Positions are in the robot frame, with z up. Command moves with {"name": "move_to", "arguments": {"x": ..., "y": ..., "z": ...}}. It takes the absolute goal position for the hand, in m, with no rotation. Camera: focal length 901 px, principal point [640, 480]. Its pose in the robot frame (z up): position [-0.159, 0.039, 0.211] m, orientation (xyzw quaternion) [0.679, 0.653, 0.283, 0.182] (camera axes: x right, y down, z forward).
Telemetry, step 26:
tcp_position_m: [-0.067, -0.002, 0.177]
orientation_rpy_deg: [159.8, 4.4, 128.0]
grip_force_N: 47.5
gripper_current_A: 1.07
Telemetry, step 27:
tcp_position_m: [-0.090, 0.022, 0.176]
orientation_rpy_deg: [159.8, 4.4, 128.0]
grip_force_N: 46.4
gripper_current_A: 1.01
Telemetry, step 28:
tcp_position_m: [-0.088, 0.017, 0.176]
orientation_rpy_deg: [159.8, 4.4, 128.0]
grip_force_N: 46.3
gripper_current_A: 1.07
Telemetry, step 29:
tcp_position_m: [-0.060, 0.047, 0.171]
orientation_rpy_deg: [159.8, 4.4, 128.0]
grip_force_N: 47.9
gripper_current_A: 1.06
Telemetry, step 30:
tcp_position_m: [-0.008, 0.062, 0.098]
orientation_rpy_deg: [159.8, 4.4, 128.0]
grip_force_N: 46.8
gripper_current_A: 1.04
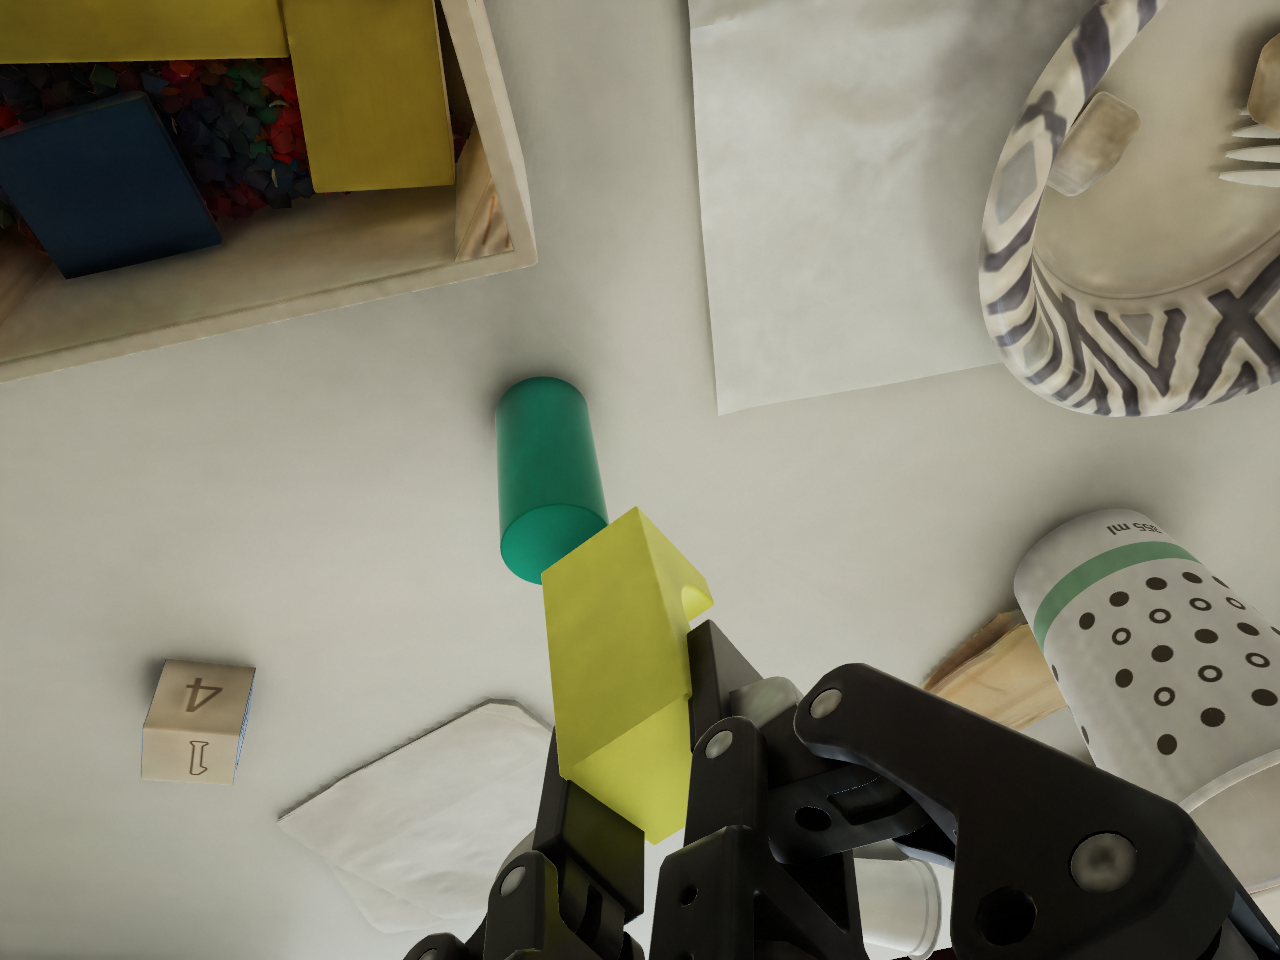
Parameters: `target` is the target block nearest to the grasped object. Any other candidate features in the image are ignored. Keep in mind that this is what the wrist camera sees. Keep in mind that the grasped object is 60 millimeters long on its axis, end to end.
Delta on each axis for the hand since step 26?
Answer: [0.059, 0.064, -0.079]

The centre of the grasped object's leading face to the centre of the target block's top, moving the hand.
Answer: {"name": "move_to", "arguments": {"x": -0.005, "y": 0.047, "z": 0.082}}
